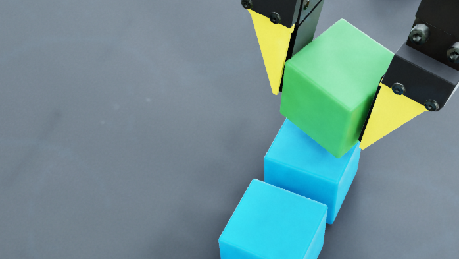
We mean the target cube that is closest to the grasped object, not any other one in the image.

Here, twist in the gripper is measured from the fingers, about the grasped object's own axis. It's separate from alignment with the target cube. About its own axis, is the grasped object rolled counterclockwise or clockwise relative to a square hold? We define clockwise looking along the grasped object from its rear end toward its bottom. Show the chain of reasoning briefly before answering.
Across its bottom, its midline runs from (305,91) to (365,137)
Square in the fingers, that would run from (300,96) to (370,131)
So it's rolled about 12° clockwise
=> clockwise

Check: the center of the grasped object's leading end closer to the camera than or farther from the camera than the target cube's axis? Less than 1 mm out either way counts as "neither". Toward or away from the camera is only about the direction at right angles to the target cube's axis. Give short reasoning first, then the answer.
Bottom at (334,113), target cube at (314,141)
Gap along the axis ≈ 8.1 mm
Pushed straight on, it lands at (332,127)
Its miss has a component of 16.2 px farther from the camera
Scale that way ≈ 2.01 px/mm
Offset = 16.2 / 2.01 = 8.1 mm
=> farther

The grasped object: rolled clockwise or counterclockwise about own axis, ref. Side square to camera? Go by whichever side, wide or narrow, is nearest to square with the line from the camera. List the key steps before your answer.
Across its bottom, its midline runs from (305,91) to (365,137)
Square to the camera, that would run from (295,105) to (374,121)
So it's rolled about 31° clockwise
=> clockwise

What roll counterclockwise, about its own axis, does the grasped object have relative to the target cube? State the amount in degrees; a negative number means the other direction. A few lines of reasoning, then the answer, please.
Across its bottom, its midline runs from (305,91) to (365,137)
Matched to the target cube, that would run from (297,100) to (372,127)
So it's rolled about 20° clockwise
=> -20

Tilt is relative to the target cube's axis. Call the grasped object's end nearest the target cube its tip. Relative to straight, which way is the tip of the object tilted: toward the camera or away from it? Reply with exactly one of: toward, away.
away

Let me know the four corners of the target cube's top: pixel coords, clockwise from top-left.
(293,103), (365,125), (338,184), (262,158)

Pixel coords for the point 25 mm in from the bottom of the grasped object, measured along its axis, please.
(344,71)

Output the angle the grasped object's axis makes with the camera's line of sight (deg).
37 degrees

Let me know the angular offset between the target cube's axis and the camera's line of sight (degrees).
38 degrees

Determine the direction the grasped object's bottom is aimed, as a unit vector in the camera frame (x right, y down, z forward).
[0.05, 0.52, 0.86]
